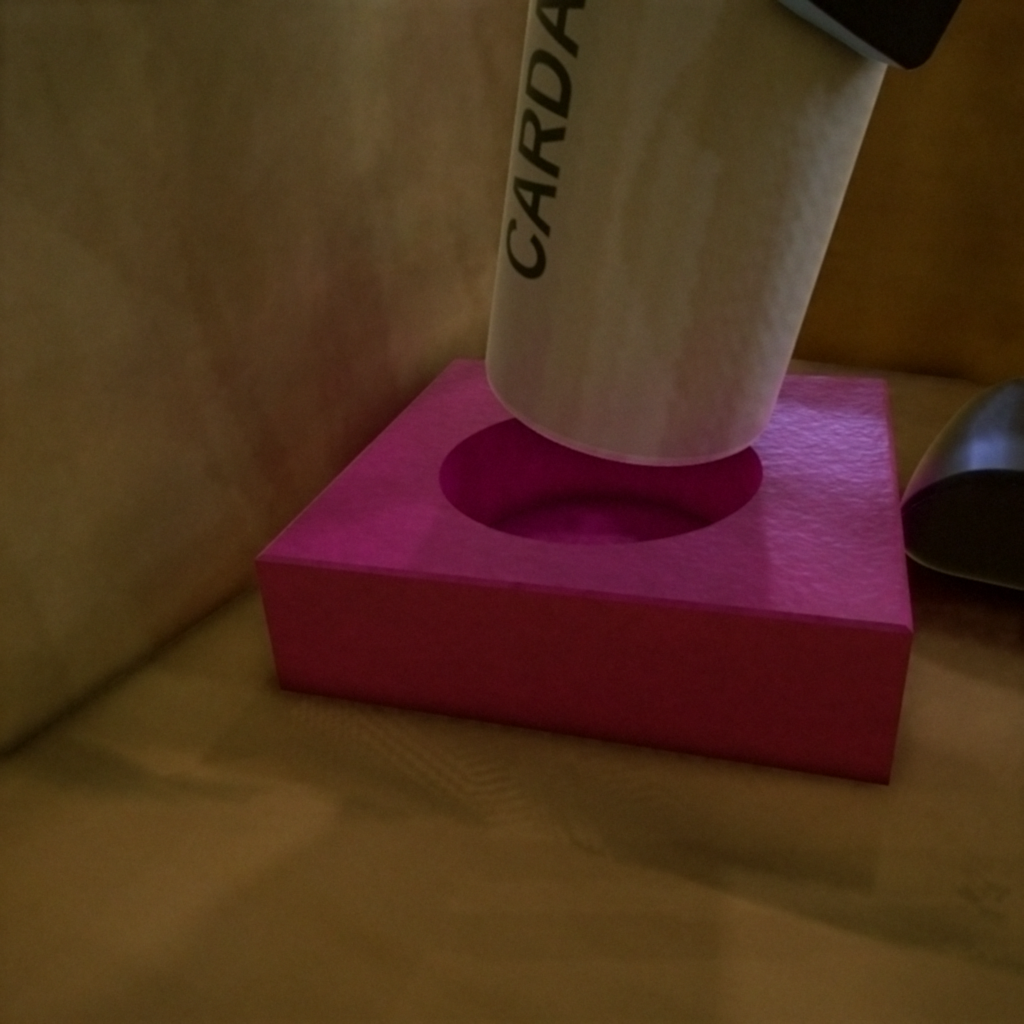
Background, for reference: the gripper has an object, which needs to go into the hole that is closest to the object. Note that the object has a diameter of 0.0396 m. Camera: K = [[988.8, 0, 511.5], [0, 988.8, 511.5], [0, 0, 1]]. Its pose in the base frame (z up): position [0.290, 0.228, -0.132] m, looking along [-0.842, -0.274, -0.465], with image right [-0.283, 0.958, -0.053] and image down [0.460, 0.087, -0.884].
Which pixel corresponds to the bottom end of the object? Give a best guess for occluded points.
[626, 388]

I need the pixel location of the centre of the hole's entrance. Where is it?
[598, 465]

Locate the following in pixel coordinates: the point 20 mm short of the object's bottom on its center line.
[656, 251]

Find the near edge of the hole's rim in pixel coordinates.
[596, 544]

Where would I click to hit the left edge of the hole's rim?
[440, 467]

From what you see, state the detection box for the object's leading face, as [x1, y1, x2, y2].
[485, 322, 766, 470]

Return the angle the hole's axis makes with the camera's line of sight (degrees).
64.8

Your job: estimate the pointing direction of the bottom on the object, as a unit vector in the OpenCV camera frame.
[-0.13, 0.79, 0.60]

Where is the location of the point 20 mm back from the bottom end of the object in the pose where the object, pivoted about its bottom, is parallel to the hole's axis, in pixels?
[626, 242]

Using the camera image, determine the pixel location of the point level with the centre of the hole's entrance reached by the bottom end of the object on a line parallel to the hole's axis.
[626, 451]

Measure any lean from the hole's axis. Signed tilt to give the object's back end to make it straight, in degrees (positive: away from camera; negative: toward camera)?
+8.4°

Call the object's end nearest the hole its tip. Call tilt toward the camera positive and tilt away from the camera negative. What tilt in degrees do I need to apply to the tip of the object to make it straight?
+8.4°

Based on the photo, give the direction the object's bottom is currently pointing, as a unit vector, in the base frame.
[-0.10, -0.22, -0.97]

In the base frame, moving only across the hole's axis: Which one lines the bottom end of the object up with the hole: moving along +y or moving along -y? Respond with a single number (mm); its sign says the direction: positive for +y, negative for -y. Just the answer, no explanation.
-2.9

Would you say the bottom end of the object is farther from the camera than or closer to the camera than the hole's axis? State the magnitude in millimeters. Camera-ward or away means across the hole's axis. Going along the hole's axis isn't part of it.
4.6 mm farther

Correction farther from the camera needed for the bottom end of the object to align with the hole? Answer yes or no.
No

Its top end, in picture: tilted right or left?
right

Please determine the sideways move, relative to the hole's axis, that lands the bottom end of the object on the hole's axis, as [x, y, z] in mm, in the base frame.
[5.3, -2.9, 0.0]

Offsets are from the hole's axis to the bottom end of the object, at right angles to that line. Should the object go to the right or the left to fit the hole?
It should go to the left.
